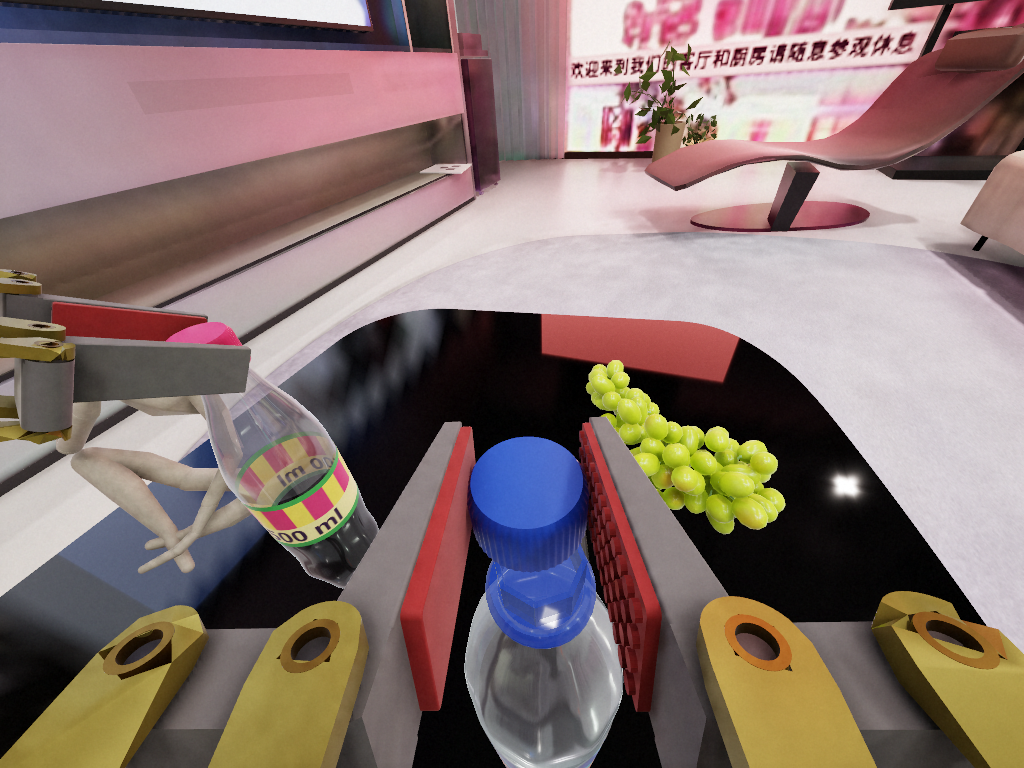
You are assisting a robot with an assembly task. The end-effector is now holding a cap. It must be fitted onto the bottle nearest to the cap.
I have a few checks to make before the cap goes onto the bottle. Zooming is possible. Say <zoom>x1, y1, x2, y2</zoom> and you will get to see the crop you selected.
<zoom>410, 430, 650, 670</zoom>
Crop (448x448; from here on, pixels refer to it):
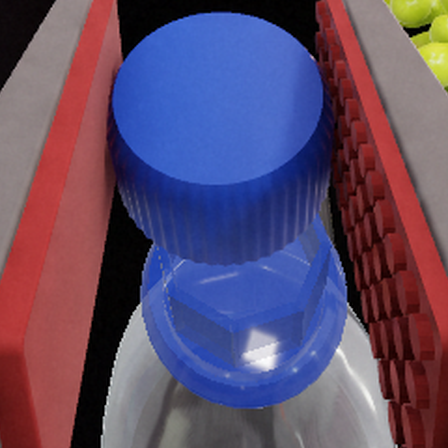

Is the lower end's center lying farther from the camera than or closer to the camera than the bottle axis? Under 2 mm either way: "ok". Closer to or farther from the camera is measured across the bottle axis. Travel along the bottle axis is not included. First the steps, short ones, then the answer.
Lower end at (222, 159), bottle at (240, 235)
Gap along the axis ≈ 7.2 mm
Pushed straight on, it lands at (224, 185)
Its miss has a component of 50.9 px farther from the camera
Scale that way ≈ 6.61 px/mm
Offset = 50.9 / 6.61 = 7.7 mm
=> farther
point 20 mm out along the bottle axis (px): (237, 158)
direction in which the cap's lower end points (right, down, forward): [0.07, 0.79, 0.62]
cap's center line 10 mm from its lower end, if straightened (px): (219, 118)
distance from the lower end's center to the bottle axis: 8.0 mm
